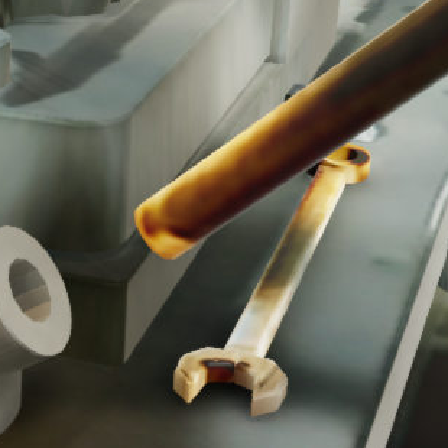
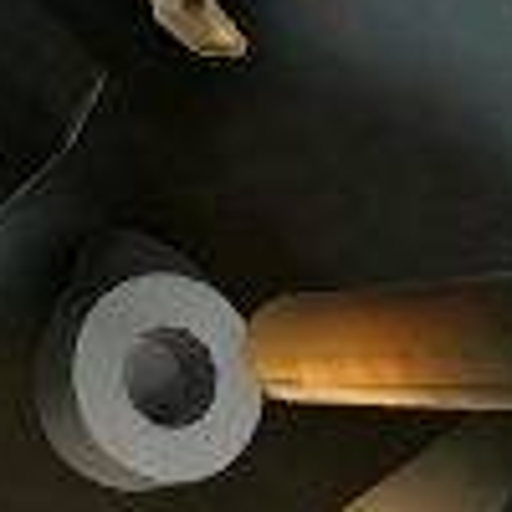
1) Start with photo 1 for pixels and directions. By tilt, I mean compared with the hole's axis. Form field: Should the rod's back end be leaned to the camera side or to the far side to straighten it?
The back end should be leaned 2° to the far side.
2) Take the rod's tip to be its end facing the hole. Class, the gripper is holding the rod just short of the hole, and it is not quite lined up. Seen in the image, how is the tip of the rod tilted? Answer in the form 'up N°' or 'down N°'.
down 10°
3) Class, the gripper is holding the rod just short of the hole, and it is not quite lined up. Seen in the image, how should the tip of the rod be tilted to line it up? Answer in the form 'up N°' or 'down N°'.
up 10°
